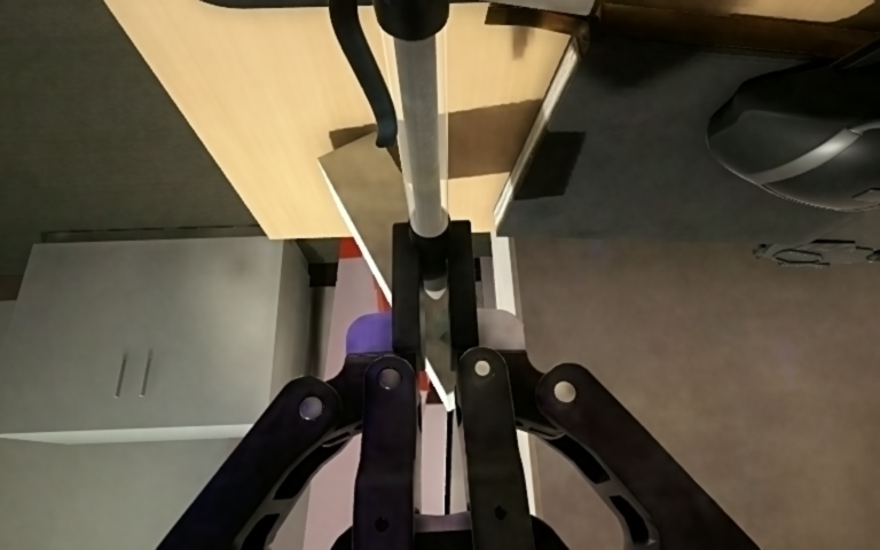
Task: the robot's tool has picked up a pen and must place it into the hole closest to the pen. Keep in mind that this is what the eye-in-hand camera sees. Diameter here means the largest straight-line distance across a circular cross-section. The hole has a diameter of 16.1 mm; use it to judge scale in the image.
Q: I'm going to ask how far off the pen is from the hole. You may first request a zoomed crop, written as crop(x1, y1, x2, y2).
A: crop(370, 230, 500, 360)
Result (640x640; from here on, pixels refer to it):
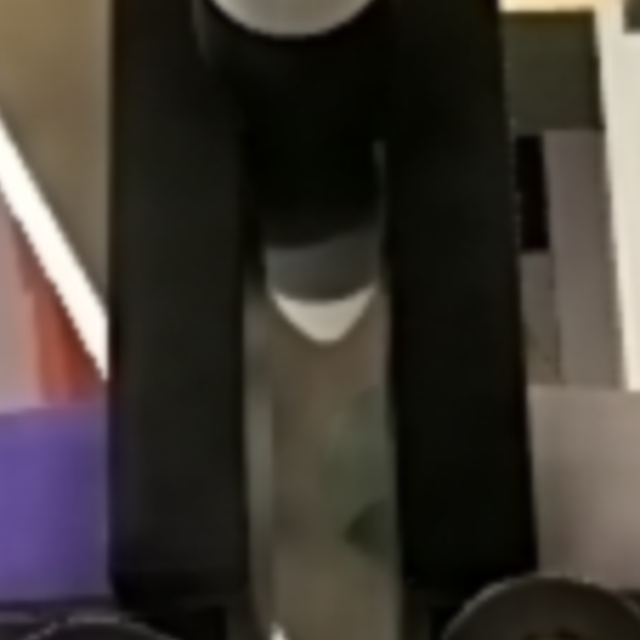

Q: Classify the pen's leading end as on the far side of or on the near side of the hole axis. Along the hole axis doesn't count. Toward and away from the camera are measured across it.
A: far side

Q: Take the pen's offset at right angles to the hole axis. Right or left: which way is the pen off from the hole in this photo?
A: It's off to the left.

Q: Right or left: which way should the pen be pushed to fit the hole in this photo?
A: It should be pushed to the right.

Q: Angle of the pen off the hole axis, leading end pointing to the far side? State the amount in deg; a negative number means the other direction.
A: 0

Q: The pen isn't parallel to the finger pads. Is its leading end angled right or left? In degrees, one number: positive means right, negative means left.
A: 0

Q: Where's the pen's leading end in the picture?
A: [325, 318]

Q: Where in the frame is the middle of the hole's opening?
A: [417, 471]

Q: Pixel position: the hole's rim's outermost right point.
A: [517, 465]

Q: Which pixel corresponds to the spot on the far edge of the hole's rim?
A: [411, 375]

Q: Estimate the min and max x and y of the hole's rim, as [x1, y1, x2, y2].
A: [317, 376, 517, 569]

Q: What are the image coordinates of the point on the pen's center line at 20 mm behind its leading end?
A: [315, 212]

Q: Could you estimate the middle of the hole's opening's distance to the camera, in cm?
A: 20.2 cm

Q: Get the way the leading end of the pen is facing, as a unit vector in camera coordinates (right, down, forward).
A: [0.02, 0.38, 0.93]

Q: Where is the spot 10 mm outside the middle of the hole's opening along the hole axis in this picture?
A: [416, 434]

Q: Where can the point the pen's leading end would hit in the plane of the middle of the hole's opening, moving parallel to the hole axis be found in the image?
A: [336, 422]
